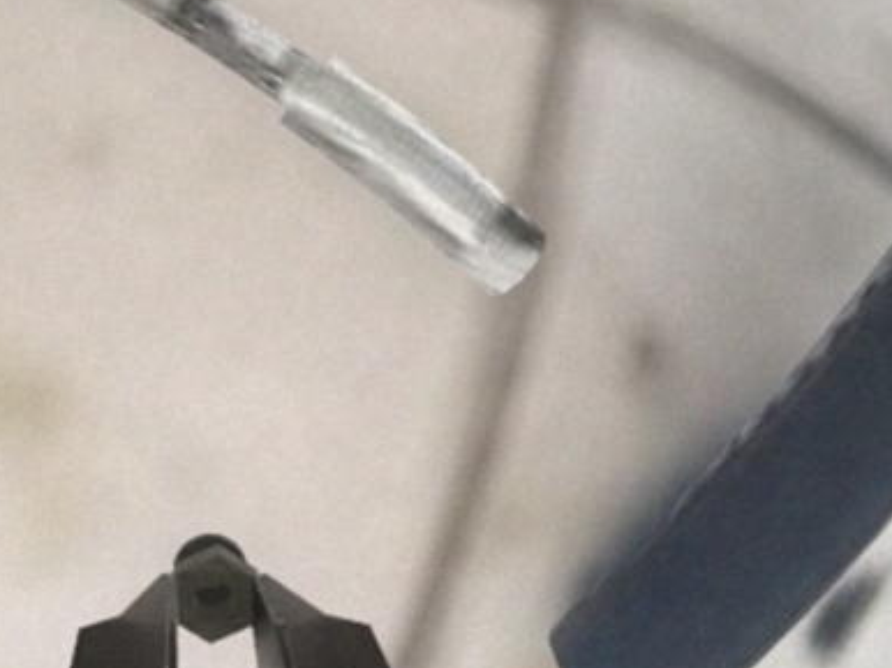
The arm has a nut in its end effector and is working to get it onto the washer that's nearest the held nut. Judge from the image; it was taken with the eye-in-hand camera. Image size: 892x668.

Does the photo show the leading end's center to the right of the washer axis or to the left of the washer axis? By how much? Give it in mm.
Right, 0.2 mm
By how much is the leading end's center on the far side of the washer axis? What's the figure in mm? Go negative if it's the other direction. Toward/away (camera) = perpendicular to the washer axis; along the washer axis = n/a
+1.5
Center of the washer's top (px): (210, 574)
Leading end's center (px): (213, 586)
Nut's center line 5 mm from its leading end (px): (214, 598)
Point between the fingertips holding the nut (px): (213, 586)
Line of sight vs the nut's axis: 24 degrees
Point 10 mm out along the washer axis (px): (212, 597)
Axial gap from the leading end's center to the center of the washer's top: 1.8 mm
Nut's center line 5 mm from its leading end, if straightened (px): (214, 598)
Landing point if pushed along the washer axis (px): (212, 582)
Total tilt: 2 degrees
